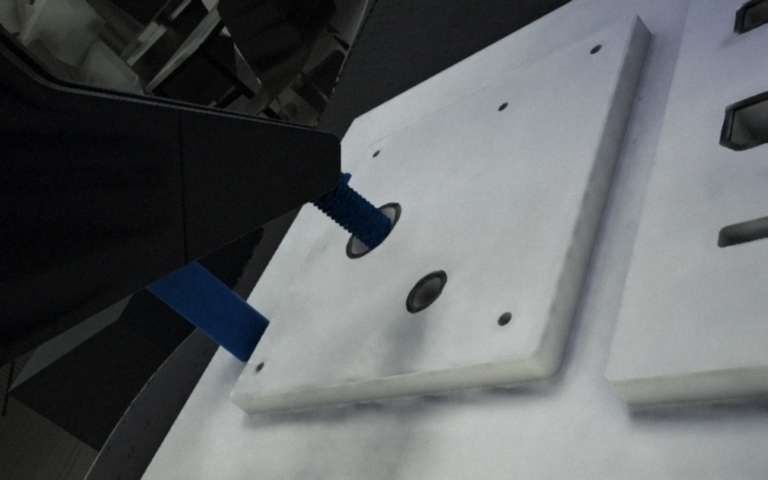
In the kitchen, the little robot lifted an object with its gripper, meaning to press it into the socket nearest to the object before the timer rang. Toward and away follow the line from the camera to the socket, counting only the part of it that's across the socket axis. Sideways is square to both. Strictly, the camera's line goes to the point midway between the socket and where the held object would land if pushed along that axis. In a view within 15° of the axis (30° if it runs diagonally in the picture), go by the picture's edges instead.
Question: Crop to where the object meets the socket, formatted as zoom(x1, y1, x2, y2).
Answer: zoom(350, 140, 530, 320)
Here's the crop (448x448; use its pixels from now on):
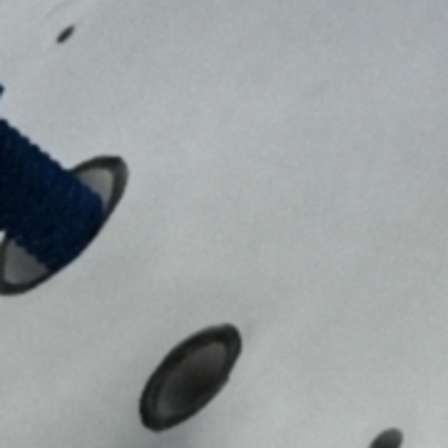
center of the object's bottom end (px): (75, 233)
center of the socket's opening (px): (188, 375)
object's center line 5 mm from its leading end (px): (35, 202)
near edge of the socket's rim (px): (205, 392)
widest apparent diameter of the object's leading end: 90 px
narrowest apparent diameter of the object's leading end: 36 px
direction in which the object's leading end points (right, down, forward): [0.72, 0.56, 0.41]
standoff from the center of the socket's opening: 1.87 cm
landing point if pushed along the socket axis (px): (205, 358)
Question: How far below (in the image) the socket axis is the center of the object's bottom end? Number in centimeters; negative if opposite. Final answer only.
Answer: -0.22
